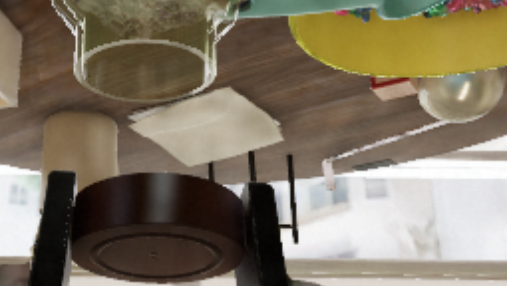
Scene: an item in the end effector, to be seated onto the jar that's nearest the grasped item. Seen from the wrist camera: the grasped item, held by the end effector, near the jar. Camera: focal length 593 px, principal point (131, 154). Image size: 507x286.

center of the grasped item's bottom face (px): (156, 211)
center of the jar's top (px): (145, 74)
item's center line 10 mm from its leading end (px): (156, 248)
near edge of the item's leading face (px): (158, 171)
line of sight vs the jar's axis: 64°
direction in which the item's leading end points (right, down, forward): [0.03, -0.87, 0.48]
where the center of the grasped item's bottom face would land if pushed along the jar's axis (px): (157, 80)
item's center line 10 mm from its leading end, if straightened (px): (156, 250)
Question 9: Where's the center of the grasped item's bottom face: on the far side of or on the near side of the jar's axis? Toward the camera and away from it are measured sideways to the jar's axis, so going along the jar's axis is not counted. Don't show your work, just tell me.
far side
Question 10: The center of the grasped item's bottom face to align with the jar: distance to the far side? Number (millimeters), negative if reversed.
-4.0
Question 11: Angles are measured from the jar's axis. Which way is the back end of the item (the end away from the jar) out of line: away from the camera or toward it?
Toward it
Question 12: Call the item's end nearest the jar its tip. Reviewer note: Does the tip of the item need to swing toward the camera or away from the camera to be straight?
The tip needs to swing 10° toward the camera.
